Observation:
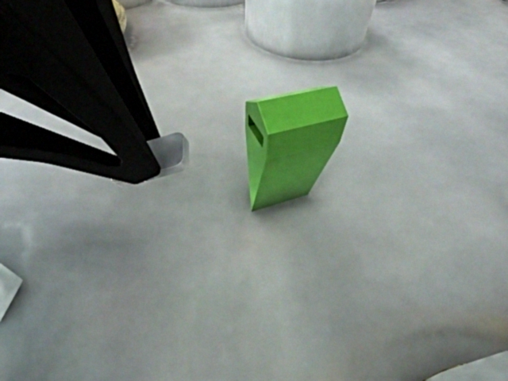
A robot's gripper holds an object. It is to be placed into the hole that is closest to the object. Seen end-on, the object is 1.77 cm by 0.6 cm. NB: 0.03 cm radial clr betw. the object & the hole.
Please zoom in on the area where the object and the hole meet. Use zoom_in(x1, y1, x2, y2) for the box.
zoom_in(120, 50, 280, 210)
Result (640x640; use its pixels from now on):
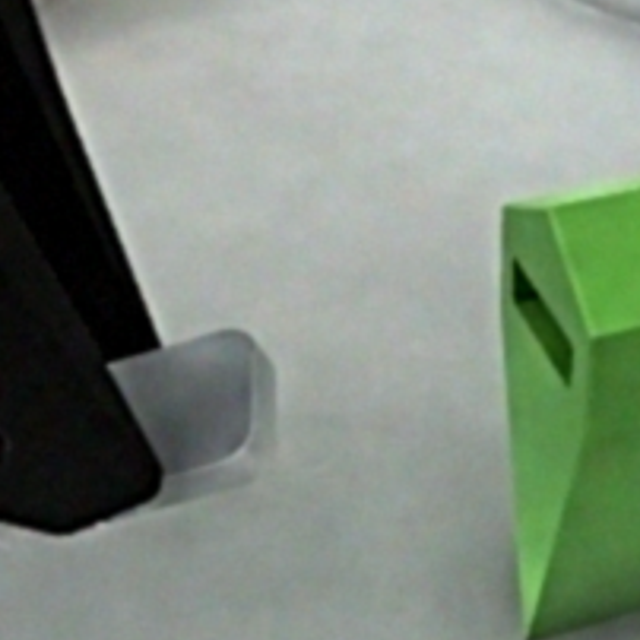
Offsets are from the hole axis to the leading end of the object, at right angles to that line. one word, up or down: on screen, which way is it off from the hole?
down
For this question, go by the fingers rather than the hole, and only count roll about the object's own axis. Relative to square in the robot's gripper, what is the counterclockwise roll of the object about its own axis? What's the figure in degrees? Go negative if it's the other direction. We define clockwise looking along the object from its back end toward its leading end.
-10
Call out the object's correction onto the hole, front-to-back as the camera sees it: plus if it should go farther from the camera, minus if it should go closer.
+1.8 mm
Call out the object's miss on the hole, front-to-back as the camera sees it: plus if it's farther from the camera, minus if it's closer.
-1.8 mm
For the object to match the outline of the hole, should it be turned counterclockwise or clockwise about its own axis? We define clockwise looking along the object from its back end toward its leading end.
counterclockwise
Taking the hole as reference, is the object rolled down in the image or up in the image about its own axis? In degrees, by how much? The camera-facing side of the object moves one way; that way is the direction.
10 degrees down
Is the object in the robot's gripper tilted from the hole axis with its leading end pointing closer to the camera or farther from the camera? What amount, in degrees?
28 degrees closer
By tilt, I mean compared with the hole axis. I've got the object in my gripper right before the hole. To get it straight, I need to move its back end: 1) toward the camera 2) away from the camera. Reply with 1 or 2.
1
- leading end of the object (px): (266, 397)
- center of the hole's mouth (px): (541, 322)
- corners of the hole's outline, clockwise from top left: (513, 254), (573, 346), (570, 392), (511, 299)
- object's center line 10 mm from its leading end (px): (185, 421)
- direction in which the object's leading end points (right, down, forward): [0.95, -0.23, -0.22]
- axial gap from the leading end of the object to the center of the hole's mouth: 33.0 mm
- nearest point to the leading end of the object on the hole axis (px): (262, 385)
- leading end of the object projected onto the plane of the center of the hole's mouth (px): (548, 332)
